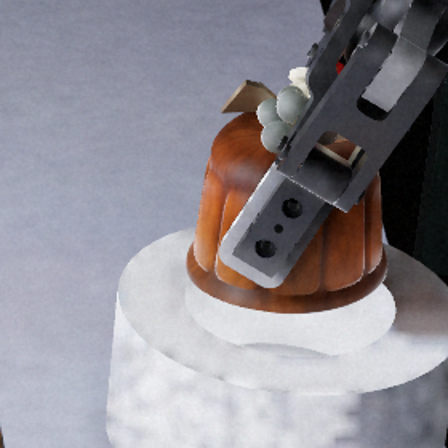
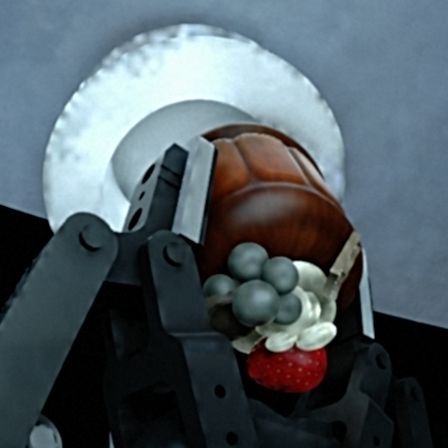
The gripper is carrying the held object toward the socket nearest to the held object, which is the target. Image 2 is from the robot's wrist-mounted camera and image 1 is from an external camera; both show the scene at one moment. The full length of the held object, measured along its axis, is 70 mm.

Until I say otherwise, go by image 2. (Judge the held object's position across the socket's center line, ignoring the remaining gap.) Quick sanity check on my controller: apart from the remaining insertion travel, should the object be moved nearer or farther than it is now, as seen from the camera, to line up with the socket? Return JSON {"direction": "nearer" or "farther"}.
{"direction": "nearer"}

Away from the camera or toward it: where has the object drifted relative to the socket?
Away from it

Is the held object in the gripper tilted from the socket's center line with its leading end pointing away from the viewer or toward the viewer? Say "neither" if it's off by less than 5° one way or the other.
neither

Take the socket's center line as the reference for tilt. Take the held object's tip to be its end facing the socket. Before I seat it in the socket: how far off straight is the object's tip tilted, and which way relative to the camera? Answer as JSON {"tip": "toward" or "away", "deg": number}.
{"tip": "away", "deg": 2}
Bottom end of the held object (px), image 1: (286, 269)
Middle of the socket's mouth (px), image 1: (290, 302)
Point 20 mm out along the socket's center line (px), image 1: (297, 246)
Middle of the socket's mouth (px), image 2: (198, 194)
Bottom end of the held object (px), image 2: (240, 212)
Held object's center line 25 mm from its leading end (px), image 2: (258, 246)
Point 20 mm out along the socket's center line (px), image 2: (204, 221)
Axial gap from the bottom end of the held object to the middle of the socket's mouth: 2.9 mm
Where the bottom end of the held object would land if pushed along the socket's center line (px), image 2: (238, 208)
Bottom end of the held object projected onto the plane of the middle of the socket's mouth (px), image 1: (285, 277)

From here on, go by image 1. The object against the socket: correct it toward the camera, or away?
toward the camera

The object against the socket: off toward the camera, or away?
away
